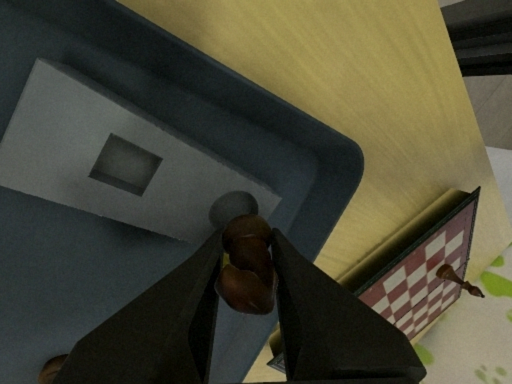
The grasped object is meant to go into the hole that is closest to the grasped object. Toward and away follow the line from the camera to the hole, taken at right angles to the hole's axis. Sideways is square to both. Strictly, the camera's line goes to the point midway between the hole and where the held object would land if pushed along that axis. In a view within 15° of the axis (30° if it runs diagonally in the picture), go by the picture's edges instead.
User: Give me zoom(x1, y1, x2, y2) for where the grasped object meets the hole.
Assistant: zoom(170, 130, 380, 340)
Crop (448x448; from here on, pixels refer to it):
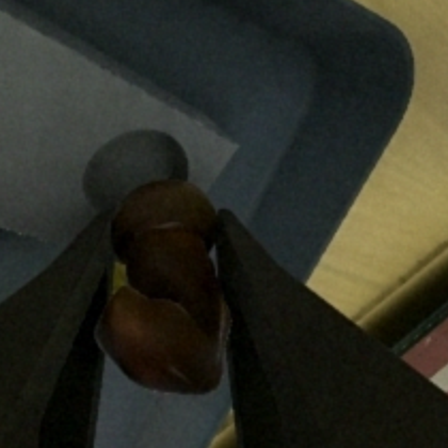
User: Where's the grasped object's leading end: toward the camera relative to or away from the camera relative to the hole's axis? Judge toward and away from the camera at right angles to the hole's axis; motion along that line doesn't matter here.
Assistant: away
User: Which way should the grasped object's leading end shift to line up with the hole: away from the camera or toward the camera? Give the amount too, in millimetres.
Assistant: toward, 8.4 mm
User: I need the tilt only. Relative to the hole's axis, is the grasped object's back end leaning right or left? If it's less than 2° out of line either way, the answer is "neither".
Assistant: left
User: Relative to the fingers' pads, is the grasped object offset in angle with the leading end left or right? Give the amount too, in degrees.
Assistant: left, 8°
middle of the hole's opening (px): (137, 179)
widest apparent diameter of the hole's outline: 111 px
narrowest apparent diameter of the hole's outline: 90 px
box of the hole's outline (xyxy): [82, 129, 188, 225]
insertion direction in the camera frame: [-0.37, -0.41, 0.83]
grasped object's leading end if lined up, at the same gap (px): (149, 199)
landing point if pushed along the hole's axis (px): (151, 198)
